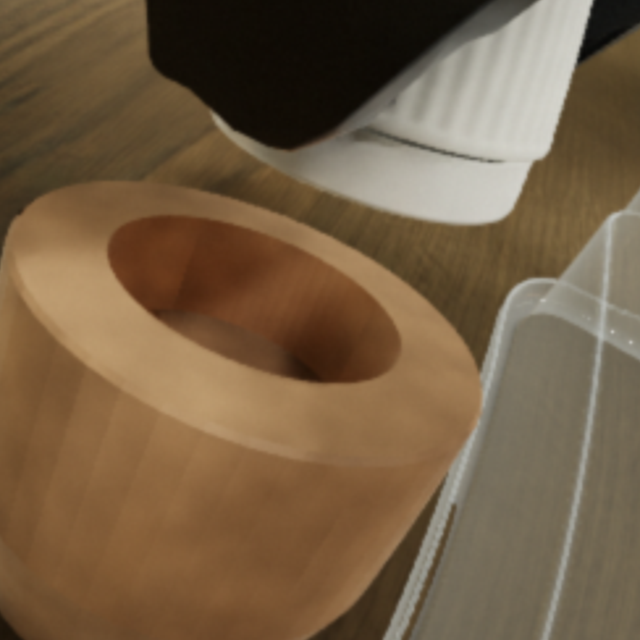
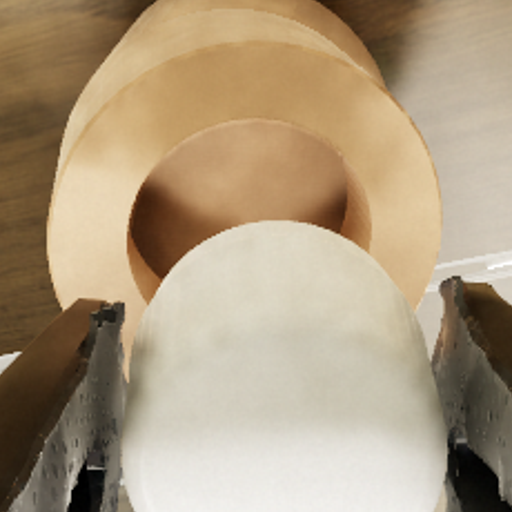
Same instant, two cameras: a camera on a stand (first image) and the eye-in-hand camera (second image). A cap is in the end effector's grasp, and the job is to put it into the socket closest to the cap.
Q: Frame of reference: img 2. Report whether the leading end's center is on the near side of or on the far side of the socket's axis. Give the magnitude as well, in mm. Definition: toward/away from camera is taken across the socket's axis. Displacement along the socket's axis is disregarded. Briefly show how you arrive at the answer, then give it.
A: Img 2: leading end at (276, 341), socket at (251, 237)
Img 1: leading end at (364, 147), socket at (258, 287)
Let g be the gap along the axis, d the offset away from img 2's camera, and s the offset to the right in img 2
s ≈ -1.0 mm
In img 2 it looks 11.5 mm out along the axis: 0.42 g + 0.91 d + 0.01 s = 11.5
In img 1 it looks 15.3 mm out along the axis: 0.92 g - 0.09 d + 0.39 s = 15.3
Solving: g = 17.5 mm, d = 4.6 mm
=> Far side, 4.6 mm
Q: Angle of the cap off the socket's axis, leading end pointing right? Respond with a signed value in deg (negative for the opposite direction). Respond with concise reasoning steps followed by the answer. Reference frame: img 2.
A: Leading end at (276, 341)
20 mm back along its center line: (285, 459)
If it were straight, that would be at (314, 456)
The difference has a component of 28.5 px left
At about 11.28 px/mm, that's 28.5 / 11.28 = 2.5 mm
Its tail end leans asin(2.5 / 20) = 7° that way, so its leading end points right
=> 7
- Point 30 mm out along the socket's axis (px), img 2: (295, 364)
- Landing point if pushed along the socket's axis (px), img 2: (254, 271)
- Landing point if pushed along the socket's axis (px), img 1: (295, 311)
